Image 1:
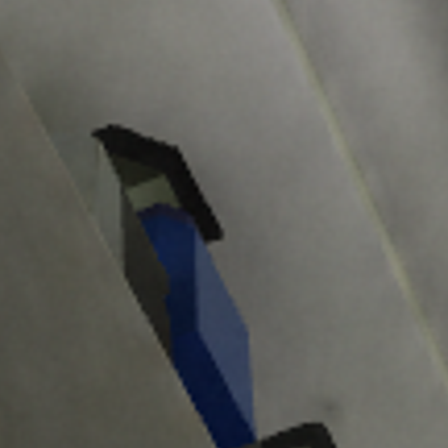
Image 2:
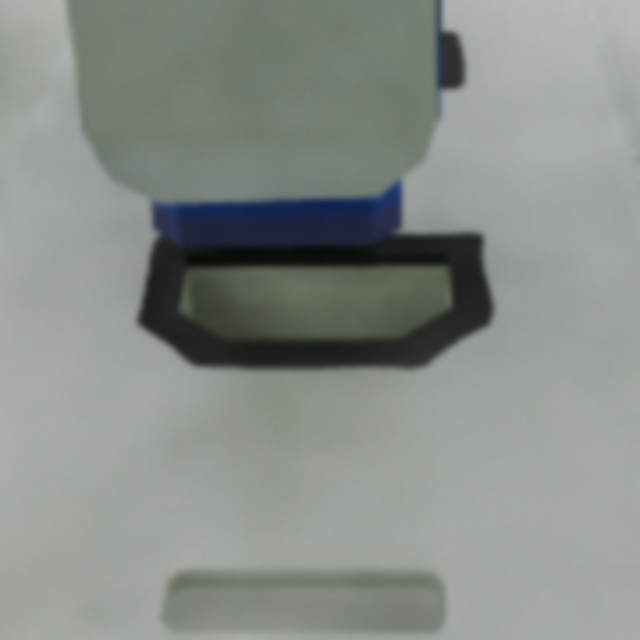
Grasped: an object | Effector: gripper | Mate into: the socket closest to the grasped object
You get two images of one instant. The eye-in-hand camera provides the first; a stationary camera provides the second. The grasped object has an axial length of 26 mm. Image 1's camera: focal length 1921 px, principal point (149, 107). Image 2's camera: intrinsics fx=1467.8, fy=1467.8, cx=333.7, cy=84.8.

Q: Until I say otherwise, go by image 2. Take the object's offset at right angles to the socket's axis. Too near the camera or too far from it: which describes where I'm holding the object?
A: Too far from it.

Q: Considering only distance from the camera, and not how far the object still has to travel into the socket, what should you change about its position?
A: Move it closer to the camera

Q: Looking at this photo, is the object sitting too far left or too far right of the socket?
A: It's sitting too far left.

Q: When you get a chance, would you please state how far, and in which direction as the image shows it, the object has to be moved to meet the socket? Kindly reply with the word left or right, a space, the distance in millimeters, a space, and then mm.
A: right 2.1 mm
